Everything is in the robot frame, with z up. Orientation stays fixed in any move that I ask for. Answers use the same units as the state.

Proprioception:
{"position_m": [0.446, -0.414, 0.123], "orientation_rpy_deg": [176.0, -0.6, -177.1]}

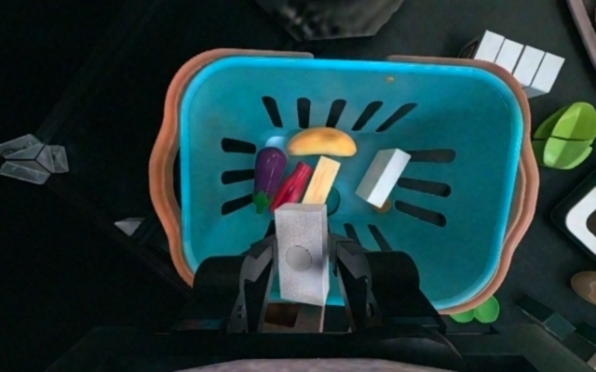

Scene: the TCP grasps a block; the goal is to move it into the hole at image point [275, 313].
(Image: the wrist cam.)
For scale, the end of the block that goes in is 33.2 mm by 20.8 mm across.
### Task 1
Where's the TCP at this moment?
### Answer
[0.446, -0.414, 0.123]
